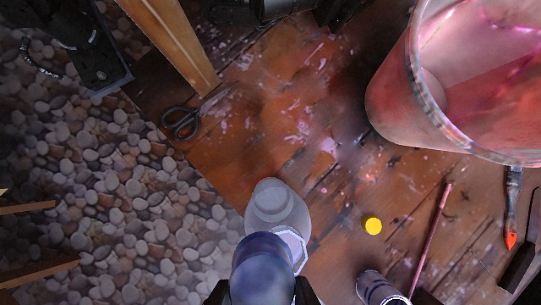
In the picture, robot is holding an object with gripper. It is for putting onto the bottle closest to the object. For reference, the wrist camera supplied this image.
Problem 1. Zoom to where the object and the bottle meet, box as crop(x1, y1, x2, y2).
crop(180, 135, 350, 305)
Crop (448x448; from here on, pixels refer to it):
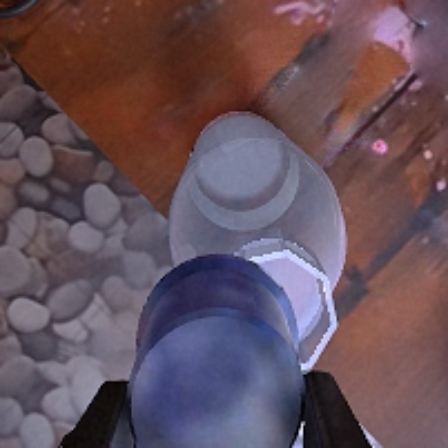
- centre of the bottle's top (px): [276, 313]
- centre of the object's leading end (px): [217, 334]
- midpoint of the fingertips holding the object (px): [217, 397]
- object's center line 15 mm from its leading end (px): [216, 383]
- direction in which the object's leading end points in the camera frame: [-0.03, 0.04, 1.00]
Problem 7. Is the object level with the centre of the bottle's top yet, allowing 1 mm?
no
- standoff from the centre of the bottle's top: 4.6 mm
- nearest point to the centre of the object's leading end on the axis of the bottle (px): [278, 324]
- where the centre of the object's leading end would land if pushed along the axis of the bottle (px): [218, 323]
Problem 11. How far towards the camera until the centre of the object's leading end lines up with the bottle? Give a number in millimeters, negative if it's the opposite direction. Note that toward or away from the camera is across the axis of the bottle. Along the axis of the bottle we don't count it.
0.3
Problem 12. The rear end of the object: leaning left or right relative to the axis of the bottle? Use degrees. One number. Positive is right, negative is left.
0
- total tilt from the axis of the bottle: 2 degrees
